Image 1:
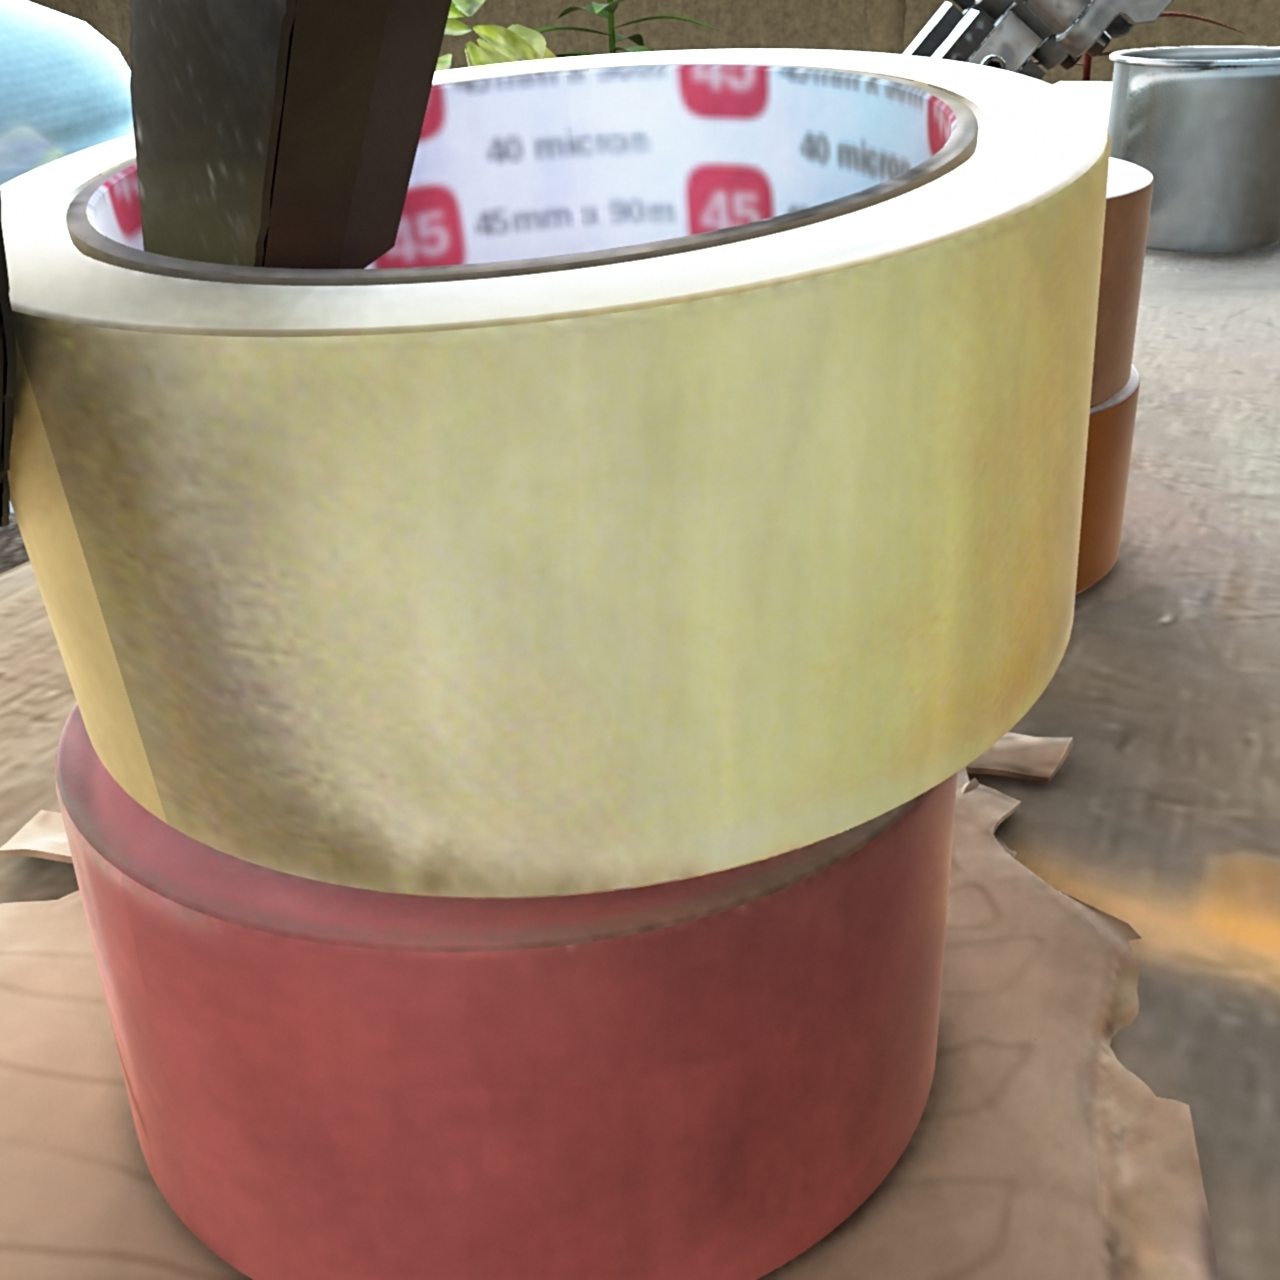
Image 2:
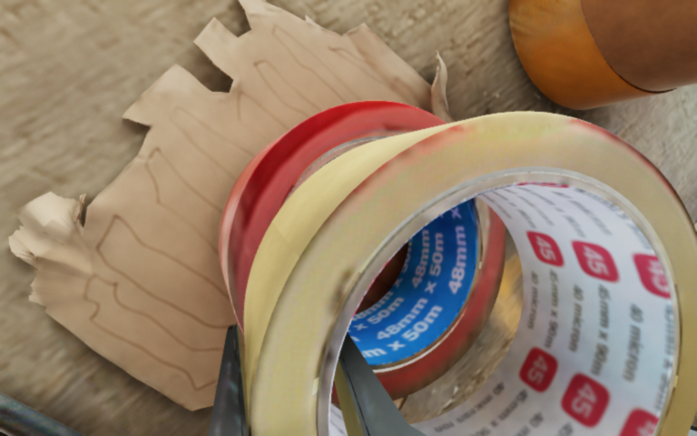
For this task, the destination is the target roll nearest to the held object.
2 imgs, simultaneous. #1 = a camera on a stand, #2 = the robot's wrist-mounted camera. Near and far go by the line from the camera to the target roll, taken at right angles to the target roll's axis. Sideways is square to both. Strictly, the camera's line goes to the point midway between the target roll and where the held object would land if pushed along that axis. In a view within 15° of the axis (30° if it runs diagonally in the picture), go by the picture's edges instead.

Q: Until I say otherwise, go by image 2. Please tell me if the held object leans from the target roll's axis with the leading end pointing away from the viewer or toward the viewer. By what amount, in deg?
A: Away, 3 deg
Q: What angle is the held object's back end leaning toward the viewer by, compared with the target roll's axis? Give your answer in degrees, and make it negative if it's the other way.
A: 3
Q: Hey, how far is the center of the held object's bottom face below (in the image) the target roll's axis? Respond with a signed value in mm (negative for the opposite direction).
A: 11
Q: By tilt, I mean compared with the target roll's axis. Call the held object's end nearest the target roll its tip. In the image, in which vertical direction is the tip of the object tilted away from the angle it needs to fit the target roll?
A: Up
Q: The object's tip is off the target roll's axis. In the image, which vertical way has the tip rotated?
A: Up
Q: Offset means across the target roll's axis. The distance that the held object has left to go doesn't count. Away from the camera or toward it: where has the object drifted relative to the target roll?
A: Away from it
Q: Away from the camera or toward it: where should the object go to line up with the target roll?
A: Toward it
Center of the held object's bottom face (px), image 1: (577, 588)
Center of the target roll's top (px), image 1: (515, 675)
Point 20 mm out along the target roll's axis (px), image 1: (503, 514)
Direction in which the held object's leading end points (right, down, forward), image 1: [0.08, 0.86, 0.50]
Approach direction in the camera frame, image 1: [0.03, 0.90, 0.43]
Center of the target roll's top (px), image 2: (387, 256)
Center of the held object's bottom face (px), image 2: (417, 305)
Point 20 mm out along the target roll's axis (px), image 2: (419, 266)
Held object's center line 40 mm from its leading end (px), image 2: (505, 370)
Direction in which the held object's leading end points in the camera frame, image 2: [-0.28, -0.11, 0.95]
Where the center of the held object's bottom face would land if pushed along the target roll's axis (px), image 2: (393, 293)
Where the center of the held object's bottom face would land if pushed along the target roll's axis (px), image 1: (583, 715)
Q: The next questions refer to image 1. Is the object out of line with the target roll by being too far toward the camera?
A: Yes
